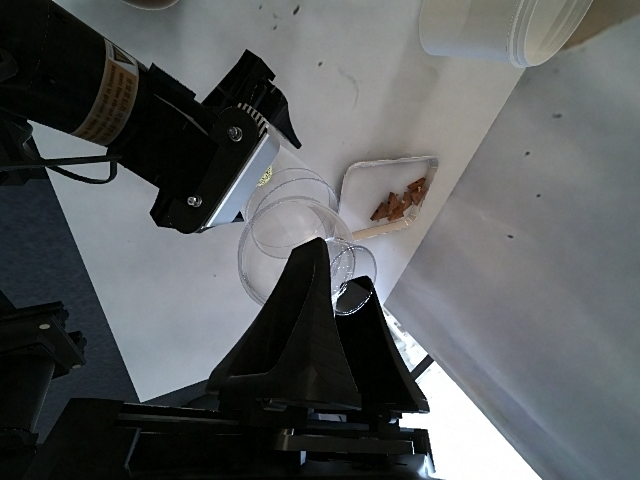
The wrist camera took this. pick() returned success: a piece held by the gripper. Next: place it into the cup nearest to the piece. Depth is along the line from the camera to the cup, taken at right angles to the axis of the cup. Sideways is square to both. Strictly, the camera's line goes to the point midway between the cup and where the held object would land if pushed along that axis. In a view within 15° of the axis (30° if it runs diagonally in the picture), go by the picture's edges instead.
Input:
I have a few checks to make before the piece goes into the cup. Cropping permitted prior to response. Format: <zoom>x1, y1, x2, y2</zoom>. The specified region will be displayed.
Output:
<zoom>130, 110, 410, 390</zoom>
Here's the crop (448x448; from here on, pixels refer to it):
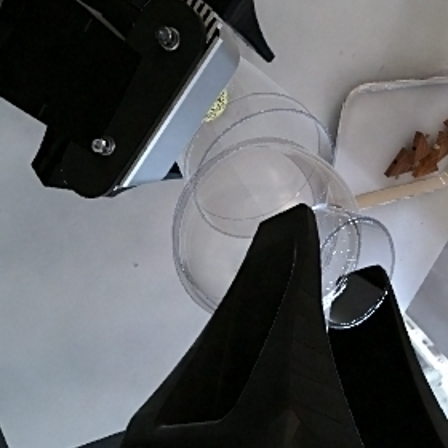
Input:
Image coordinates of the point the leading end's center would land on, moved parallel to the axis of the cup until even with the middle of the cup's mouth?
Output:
x=234, y=194
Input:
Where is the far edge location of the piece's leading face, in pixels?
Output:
x=294, y=271
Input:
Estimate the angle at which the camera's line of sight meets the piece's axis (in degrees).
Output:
31 degrees
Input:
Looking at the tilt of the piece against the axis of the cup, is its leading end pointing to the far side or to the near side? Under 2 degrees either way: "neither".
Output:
far side
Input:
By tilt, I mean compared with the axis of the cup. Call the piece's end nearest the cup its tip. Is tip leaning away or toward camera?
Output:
away
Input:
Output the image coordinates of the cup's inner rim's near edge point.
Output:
x=237, y=125
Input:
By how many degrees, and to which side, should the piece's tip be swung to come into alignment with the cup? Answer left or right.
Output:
18 degrees, right
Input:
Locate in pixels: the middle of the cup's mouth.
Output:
x=270, y=180
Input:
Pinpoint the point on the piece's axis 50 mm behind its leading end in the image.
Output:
x=312, y=253
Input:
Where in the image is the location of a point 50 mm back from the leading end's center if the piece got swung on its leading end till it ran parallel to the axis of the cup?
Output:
x=297, y=301
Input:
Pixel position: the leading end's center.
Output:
x=252, y=225
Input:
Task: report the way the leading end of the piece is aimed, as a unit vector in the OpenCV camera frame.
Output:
[-0.58, -0.18, 0.79]
